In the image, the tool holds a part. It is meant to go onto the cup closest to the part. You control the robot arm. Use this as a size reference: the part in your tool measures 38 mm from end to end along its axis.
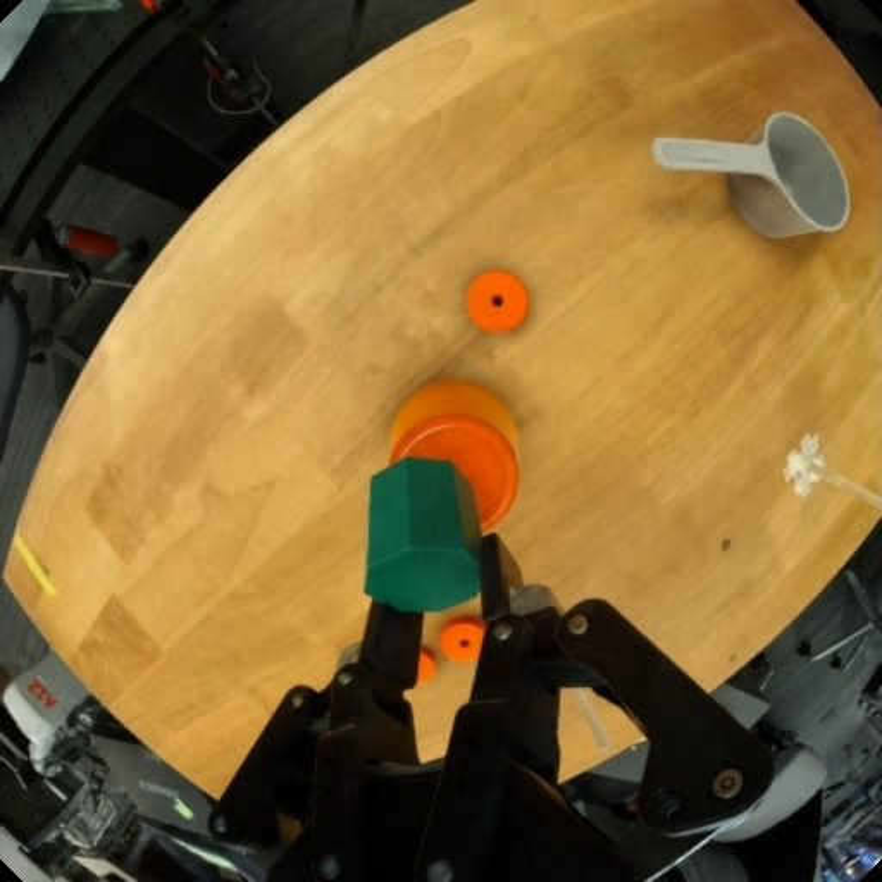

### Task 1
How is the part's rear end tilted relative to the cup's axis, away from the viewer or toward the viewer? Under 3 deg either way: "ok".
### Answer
away
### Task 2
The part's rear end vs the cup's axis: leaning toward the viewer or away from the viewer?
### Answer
away
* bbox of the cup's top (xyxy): [391, 421, 514, 539]
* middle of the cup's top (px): [453, 483]
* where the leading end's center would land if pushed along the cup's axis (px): [423, 478]
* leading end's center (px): [419, 495]
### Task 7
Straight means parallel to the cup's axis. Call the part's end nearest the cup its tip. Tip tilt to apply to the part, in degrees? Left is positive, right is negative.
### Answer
-11°
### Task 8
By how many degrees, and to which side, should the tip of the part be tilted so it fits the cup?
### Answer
11° to the right
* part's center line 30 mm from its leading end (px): [424, 562]
